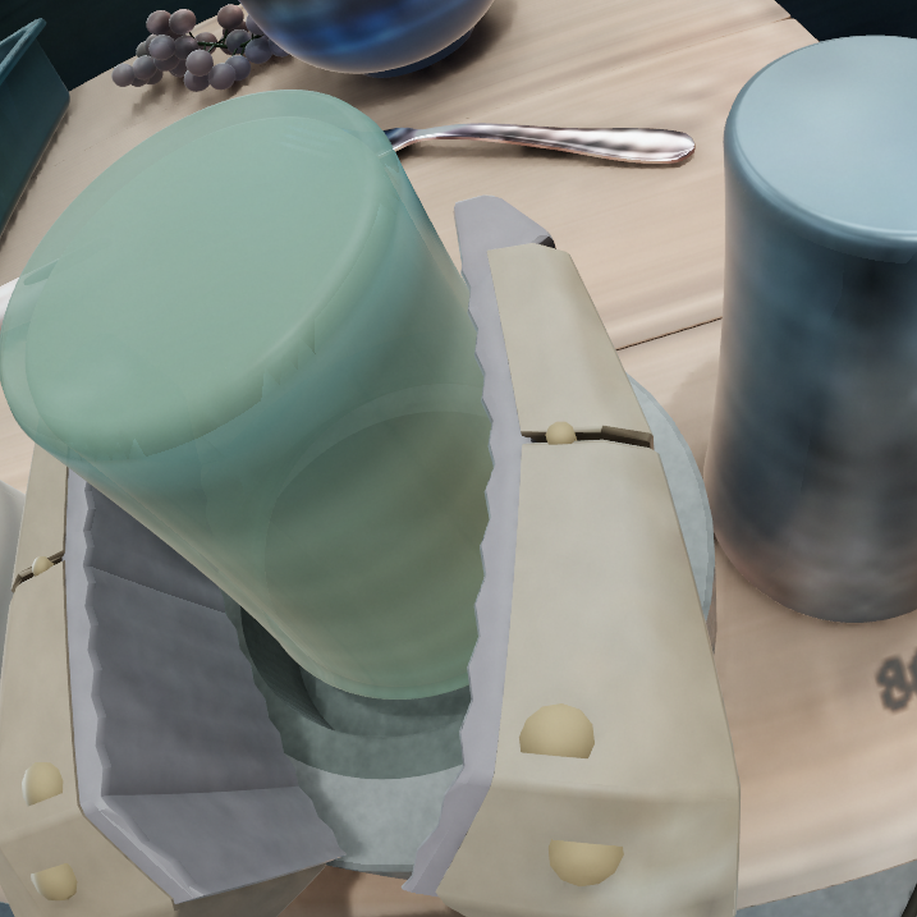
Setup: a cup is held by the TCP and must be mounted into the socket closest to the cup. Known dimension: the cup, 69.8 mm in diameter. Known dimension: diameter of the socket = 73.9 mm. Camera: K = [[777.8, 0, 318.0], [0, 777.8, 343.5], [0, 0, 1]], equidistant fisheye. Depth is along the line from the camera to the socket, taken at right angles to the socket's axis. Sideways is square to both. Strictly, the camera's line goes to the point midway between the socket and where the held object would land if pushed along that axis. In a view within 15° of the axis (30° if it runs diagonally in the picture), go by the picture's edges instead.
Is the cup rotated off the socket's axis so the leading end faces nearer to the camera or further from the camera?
Further

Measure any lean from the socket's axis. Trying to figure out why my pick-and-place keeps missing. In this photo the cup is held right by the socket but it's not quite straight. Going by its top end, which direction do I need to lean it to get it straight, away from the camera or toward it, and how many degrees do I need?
Away from the camera, 5°
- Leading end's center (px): [412, 526]
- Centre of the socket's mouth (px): [398, 560]
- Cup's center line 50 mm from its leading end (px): [298, 393]
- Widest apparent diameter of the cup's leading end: 353 px
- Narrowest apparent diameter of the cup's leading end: 302 px
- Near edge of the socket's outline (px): [503, 693]
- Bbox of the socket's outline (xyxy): [241, 411, 578, 736]
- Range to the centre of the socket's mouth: 16.0 cm
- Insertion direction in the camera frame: [0.44, 0.63, 0.64]
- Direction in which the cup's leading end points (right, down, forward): [0.43, 0.57, 0.70]
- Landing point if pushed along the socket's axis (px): [423, 540]
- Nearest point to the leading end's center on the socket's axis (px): [386, 546]
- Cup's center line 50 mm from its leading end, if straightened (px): [296, 371]
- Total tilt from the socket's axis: 5°
